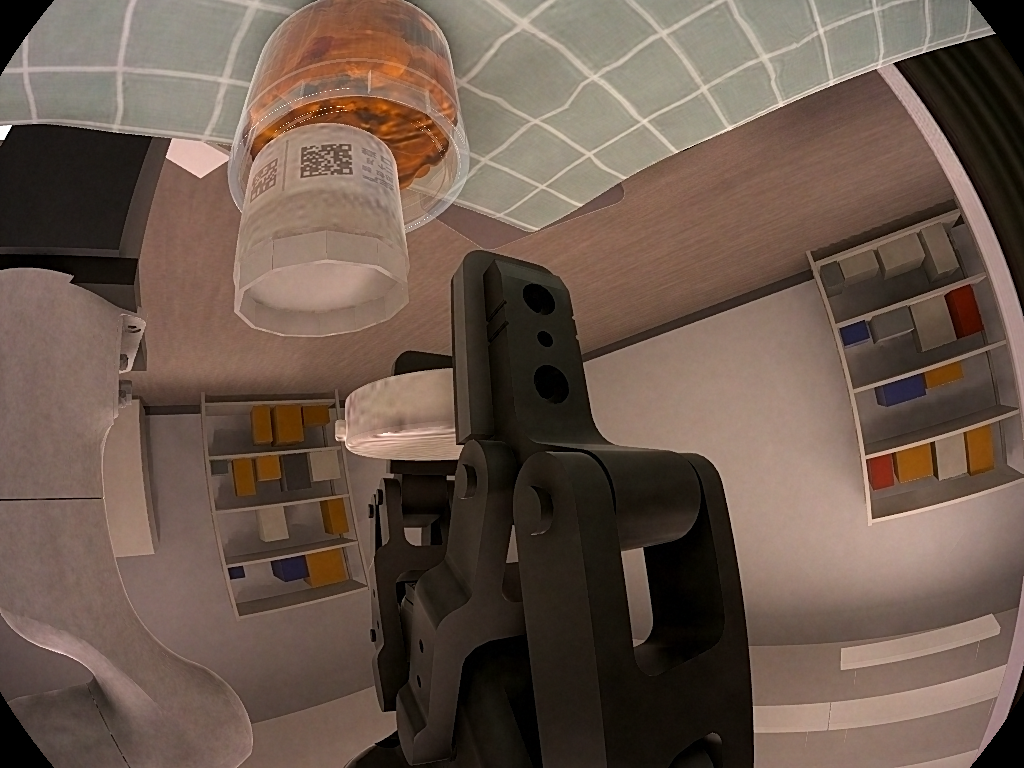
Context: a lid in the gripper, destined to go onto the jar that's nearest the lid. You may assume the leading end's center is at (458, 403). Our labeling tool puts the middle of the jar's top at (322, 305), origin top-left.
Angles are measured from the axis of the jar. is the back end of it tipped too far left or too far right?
left

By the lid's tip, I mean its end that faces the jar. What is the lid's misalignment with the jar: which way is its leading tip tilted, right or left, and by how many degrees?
Right, 6.9 degrees

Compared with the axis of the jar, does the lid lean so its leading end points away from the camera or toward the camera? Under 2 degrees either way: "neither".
Away

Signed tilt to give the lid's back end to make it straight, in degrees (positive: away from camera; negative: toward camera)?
+4.4°

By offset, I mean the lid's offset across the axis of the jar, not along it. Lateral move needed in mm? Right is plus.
-32 mm

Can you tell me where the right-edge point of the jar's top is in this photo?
(410, 295)

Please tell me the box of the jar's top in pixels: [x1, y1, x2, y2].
[234, 260, 408, 337]

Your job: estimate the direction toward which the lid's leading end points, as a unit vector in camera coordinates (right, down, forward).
[-0.09, -0.96, 0.28]

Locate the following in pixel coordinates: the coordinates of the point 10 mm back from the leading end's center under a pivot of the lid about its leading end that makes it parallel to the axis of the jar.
(465, 443)

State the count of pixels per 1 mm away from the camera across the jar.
1.6
